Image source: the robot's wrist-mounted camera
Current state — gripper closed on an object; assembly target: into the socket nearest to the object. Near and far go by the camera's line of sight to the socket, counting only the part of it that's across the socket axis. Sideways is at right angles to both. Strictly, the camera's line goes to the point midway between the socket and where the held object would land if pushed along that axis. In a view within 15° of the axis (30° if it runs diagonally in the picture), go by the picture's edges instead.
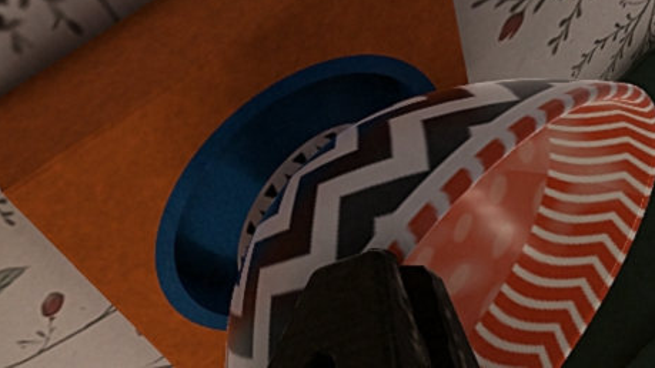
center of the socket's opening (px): (313, 203)
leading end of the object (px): (318, 212)
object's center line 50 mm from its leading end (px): (480, 340)
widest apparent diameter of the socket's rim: 304 px
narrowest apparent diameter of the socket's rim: 184 px
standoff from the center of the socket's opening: 6.7 mm
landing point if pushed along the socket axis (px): (303, 196)
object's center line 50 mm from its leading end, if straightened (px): (451, 361)
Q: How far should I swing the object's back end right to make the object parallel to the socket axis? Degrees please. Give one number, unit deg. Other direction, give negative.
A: -8.6
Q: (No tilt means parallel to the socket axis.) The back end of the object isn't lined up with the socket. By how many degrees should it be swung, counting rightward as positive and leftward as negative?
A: -8.6°
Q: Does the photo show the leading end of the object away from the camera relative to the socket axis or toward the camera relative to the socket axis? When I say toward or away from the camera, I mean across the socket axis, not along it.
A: toward
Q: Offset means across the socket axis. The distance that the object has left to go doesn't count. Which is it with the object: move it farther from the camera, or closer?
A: Move it farther from the camera, 5.0 mm.
